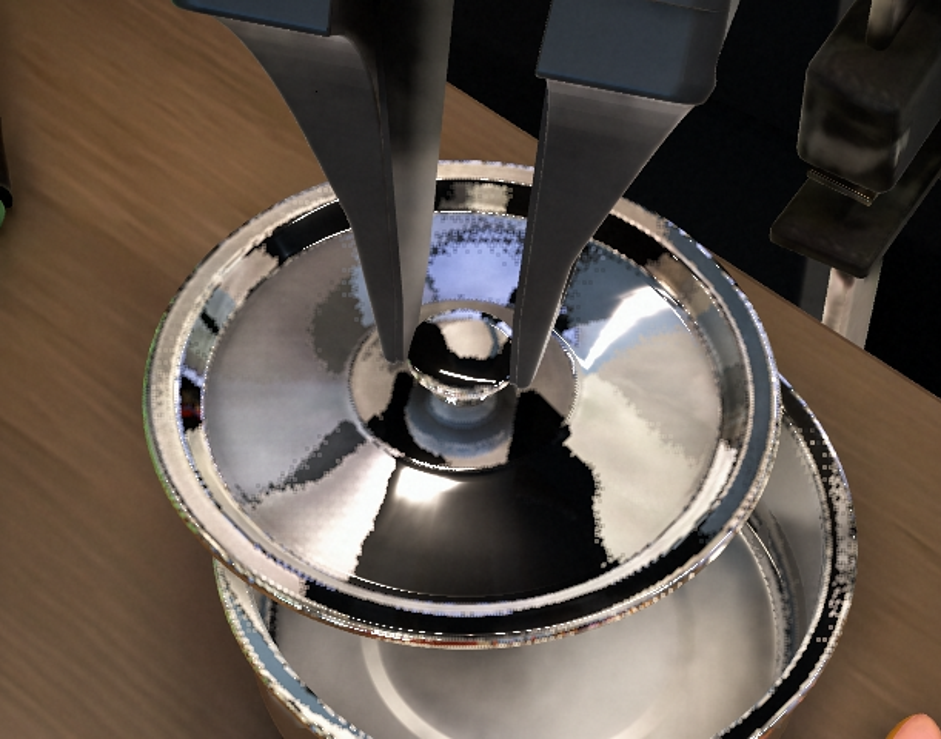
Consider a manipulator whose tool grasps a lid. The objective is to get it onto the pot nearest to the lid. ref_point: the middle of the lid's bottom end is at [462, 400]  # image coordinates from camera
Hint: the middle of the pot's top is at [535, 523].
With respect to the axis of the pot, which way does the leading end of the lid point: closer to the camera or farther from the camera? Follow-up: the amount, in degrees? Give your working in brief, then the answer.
If it were straight, the lid would be seen about 37° from end-on
It's seen about 41° from end-on
Its tail end leans 41 - 37 = 4° farther from the camera, so its leading end points closer to the camera
Answer: closer, 4 degrees
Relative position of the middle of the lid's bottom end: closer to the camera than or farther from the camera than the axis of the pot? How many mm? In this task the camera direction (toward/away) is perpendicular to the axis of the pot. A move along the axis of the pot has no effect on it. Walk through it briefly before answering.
Leading end at [462, 400], pot at [535, 523]
Gap along the axis ≈ 7.4 mm
Pushed straight on, it lands at [461, 428]
Its miss has a component of 90.9 px farther from the camera
Scale that way ≈ 5.27 px/mm
Offset = 90.9 / 5.27 = 17.2 mm
Answer: farther, 17.2 mm
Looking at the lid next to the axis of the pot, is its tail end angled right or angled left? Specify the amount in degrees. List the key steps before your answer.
Leading end at [462, 400]
10 mm back along its center line: [463, 357]
If it were straight, that would be at [464, 361]
The difference has a component of 0.6 px left
At about 6.57 px/mm, that's 0.6 / 6.57 = 0.1 mm
Its tail end leans asin(0.1 / 10) = 1° that way, so its leading end points right
Answer: left, 1 degree
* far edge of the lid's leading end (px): [476, 203]
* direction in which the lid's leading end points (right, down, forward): [-0.03, 0.66, 0.75]
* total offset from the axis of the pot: 21.2 mm
